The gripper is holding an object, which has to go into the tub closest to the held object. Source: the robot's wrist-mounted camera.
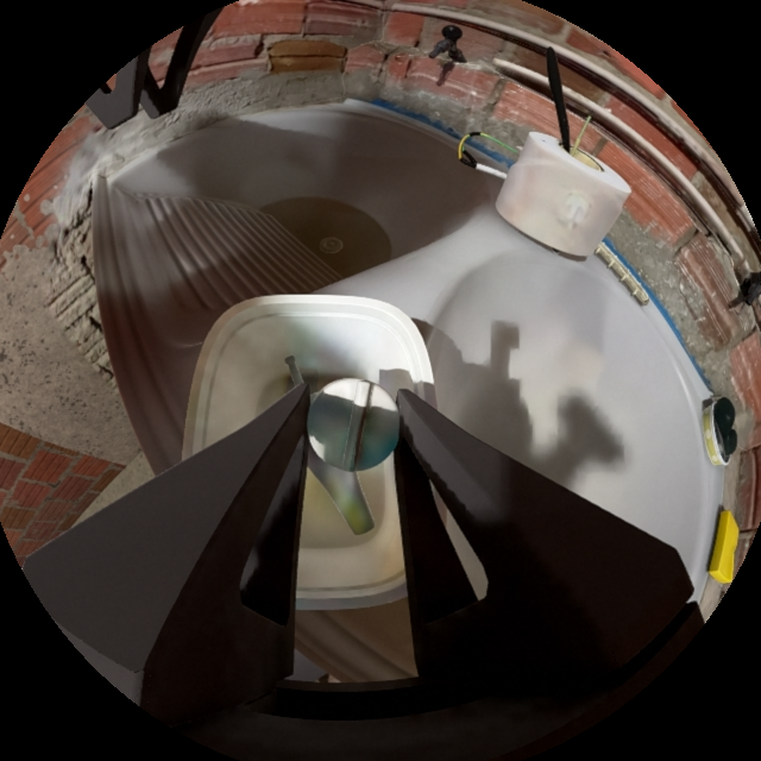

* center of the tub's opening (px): [308, 436]
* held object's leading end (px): [351, 422]
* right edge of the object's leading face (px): [393, 424]
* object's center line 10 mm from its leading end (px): [355, 425]
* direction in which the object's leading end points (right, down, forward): [-0.21, 0.06, 0.97]
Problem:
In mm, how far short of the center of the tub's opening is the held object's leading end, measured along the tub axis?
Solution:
Can't tell exactly when looking along the axis: roughly 0 to 8 mm. A side view would settle it.
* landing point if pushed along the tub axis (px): [349, 426]
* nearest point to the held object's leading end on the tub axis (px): [306, 432]
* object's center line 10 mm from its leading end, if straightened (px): [353, 413]
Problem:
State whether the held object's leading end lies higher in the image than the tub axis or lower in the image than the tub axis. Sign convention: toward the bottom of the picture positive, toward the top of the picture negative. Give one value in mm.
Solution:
-4.1
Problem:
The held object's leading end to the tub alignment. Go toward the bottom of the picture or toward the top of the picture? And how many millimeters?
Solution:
4.1 mm down
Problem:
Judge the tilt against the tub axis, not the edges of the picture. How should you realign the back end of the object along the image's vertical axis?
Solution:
Tilt it up
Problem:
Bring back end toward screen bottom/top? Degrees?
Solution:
Toward screen top, 19°
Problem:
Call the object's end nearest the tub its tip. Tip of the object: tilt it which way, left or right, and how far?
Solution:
3° to the right
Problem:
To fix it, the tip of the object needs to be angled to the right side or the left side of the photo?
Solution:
It needs to be angled to the right side.
